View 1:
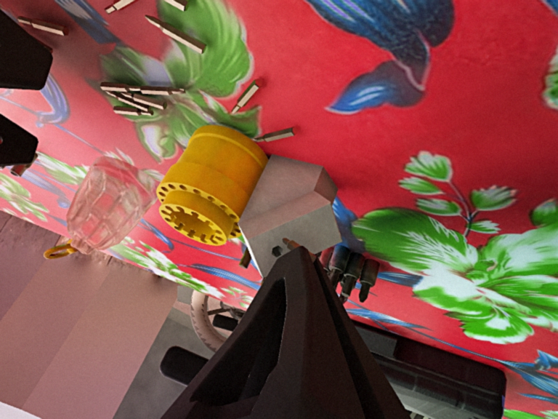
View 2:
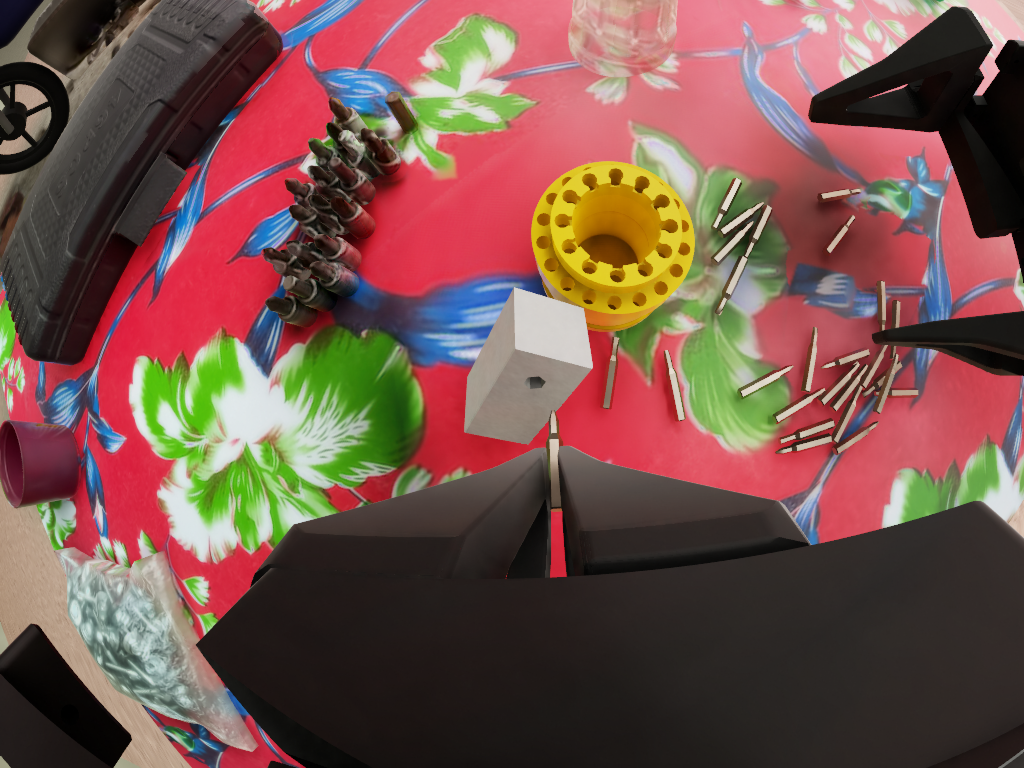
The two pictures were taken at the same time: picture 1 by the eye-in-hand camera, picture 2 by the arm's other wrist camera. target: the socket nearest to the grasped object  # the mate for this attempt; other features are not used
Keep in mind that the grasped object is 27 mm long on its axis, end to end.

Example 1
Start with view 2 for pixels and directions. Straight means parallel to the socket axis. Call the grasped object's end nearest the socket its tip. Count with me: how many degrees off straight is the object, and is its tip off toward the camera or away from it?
7 degrees, toward the camera.
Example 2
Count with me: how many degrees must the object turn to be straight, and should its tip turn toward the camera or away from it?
7 degrees, away from the camera.
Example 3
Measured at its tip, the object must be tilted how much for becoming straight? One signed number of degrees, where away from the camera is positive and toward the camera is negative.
+7°
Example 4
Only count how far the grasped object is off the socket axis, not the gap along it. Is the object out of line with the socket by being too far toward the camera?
No
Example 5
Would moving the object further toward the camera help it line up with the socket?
Yes
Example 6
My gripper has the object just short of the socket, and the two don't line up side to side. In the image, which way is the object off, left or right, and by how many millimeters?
Right, 4 mm
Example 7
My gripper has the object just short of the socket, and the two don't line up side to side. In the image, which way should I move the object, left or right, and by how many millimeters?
Left, 4 mm
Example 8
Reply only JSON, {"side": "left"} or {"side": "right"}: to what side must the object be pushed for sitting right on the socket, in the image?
{"side": "left"}
